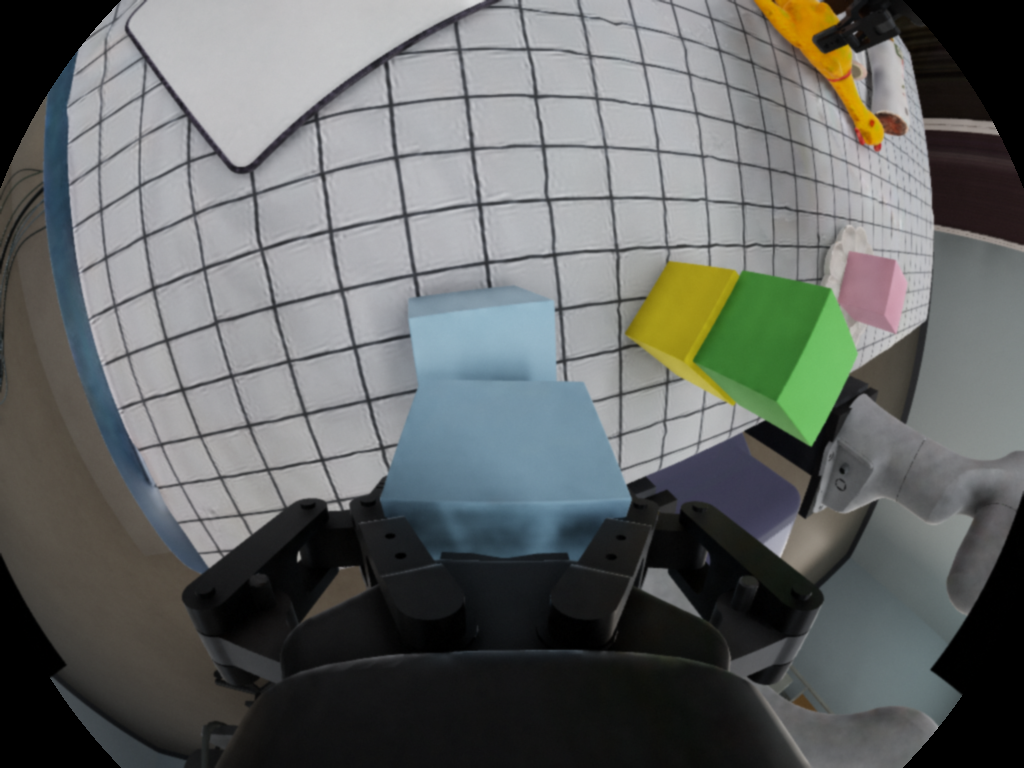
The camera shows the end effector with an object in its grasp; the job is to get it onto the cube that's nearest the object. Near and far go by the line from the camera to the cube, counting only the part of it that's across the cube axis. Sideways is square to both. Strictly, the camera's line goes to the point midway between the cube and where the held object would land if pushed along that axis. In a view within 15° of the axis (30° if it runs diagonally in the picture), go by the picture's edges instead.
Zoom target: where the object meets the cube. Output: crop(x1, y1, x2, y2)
crop(270, 200, 660, 590)
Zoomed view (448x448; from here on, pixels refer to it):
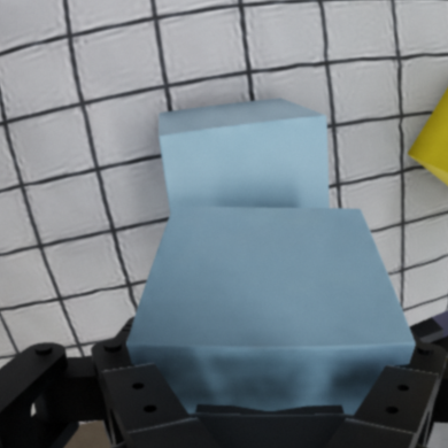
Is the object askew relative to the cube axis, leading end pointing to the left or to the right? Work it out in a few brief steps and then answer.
Leading end at (265,283)
50 mm back along its center line: (267,379)
If it were straight, that would be at (304,360)
The difference has a component of 41.4 px to the left
At about 3.19 px/mm, that's 41.4 / 3.19 = 13.0 mm
Its rear end leans asin(13.0 / 50) = 15° that way, so its leading end points to the right
Final answer: Right
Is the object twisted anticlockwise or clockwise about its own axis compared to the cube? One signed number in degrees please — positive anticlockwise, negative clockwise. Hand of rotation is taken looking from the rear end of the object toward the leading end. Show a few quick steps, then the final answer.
Across its leading end, its midline runs from (180,281) to (349,283)
Matched to the cube, that would run from (181,287) to (350,277)
So it's rolled about 5° clockwise
Final answer: -5
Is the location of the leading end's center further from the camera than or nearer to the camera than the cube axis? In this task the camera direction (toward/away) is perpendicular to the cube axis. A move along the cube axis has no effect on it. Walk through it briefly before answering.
Leading end at (265,283), cube at (252,205)
Gap along the axis ≈ 23.3 mm
Pushed straight on, it lands at (253,258)
Its miss has a component of 46.7 px further from the camera
Scale that way ≈ 2.05 px/mm
Offset = 46.7 / 2.05 = 22.8 mm
Final answer: Further
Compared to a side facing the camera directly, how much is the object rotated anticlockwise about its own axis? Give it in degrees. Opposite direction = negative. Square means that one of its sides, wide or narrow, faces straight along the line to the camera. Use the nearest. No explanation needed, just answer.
-2
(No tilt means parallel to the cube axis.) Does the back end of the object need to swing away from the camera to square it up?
No
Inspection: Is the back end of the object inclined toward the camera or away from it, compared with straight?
The back end is inclined 2° away from the camera.
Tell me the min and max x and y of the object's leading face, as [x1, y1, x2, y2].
[172, 205, 361, 342]
